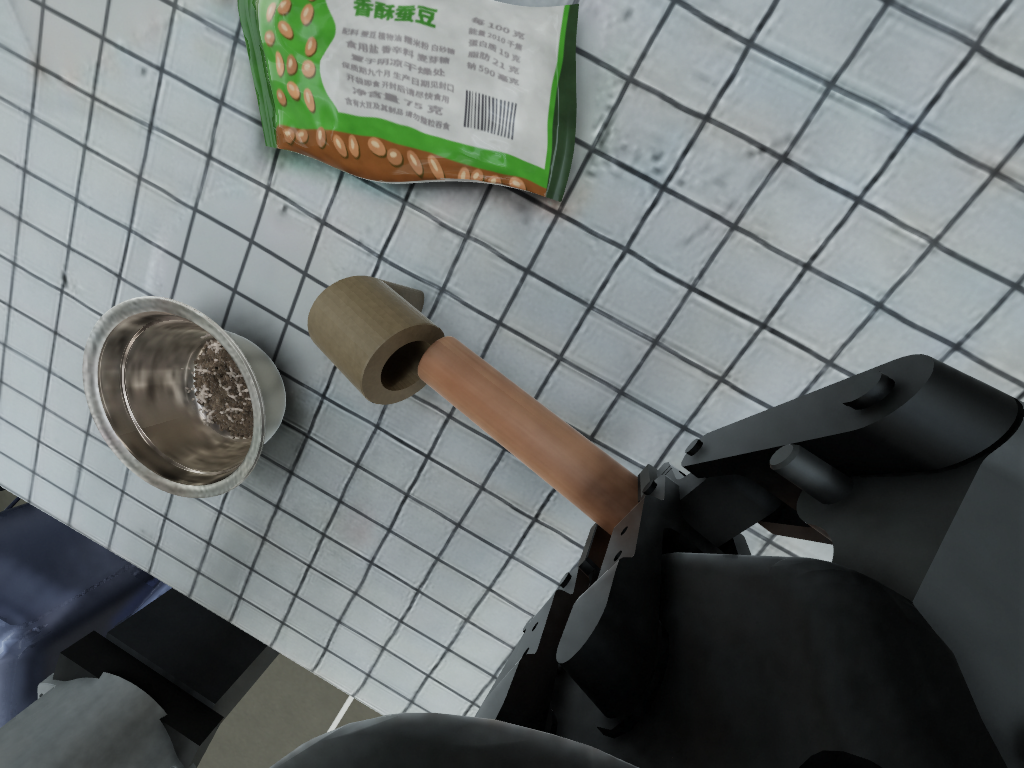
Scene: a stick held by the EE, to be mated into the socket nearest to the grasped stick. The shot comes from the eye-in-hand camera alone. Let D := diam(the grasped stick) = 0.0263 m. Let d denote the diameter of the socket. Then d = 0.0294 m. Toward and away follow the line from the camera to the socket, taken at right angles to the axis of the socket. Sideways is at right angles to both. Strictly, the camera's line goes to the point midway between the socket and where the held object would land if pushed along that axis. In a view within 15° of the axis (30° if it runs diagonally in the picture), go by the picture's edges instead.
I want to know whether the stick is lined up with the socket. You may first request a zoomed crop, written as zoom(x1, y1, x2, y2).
zoom(340, 220, 630, 510)
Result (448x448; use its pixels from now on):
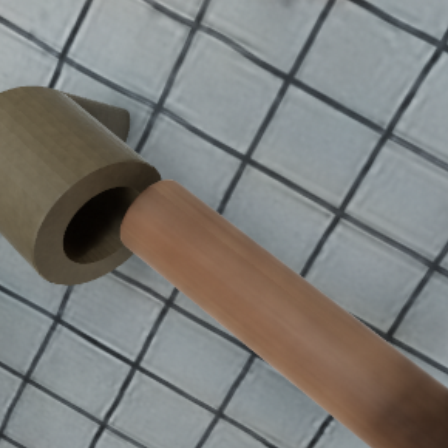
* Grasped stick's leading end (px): (147, 210)
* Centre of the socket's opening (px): (105, 226)
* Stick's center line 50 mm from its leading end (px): (269, 306)
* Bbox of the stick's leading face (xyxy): [117, 177, 176, 243]
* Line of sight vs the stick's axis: 65°
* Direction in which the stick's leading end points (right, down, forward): [-0.78, -0.60, 0.19]
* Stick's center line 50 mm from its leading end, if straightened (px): (261, 309)
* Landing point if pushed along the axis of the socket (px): (139, 203)
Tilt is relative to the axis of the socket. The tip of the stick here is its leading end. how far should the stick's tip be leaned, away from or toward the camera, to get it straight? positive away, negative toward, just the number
+8°
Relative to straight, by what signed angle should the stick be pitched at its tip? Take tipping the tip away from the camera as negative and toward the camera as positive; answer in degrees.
-8°
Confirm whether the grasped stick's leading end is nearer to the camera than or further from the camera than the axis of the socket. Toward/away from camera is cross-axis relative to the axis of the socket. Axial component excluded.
Further
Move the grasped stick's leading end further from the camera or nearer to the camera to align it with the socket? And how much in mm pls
Nearer, 4.0 mm
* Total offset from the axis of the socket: 13.1 mm
